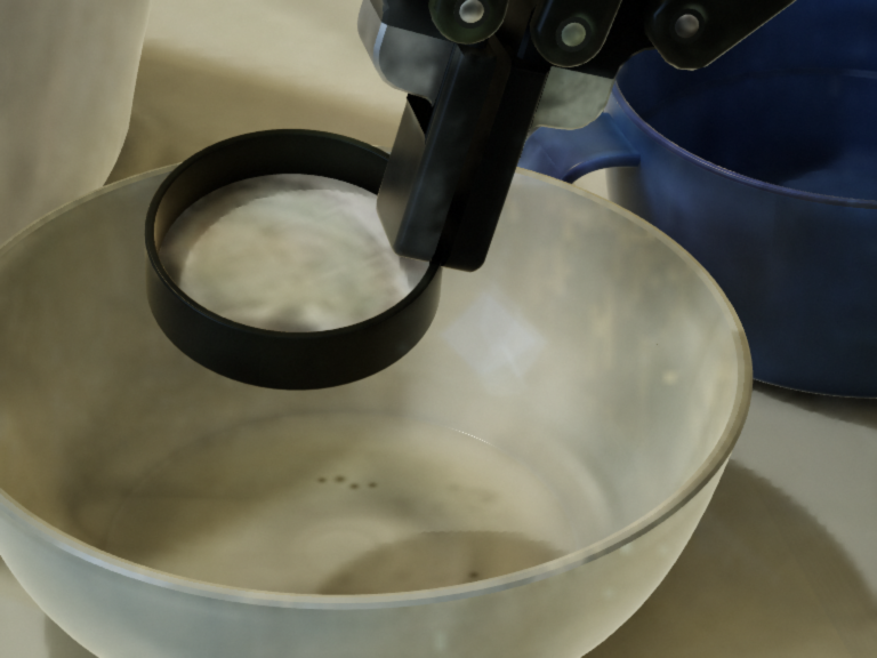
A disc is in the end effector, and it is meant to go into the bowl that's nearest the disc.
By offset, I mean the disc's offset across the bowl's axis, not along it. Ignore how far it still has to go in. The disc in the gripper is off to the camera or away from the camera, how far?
To the camera, 2.5 mm.
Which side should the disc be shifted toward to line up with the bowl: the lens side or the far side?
the far side
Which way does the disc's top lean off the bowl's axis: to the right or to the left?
Right
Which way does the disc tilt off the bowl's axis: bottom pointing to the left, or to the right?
Left
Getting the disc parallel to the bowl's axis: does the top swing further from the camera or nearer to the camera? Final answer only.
Further
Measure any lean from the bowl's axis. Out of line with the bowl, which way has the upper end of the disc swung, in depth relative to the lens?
Toward the lens
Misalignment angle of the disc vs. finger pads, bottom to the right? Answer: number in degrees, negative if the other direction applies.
17
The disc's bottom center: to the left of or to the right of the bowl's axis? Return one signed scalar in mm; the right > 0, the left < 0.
-8.3
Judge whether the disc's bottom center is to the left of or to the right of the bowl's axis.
Left
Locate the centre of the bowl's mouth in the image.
(342, 345)
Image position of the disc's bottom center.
(293, 284)
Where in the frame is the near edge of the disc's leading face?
(292, 393)
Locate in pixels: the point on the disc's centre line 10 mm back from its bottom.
(294, 241)
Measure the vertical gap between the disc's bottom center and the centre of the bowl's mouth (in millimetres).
14.0
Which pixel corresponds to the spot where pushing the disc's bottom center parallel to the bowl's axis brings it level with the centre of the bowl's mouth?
(294, 353)
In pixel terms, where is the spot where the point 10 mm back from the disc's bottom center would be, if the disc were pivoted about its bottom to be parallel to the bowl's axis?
(293, 233)
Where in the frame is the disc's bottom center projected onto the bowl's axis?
(342, 276)
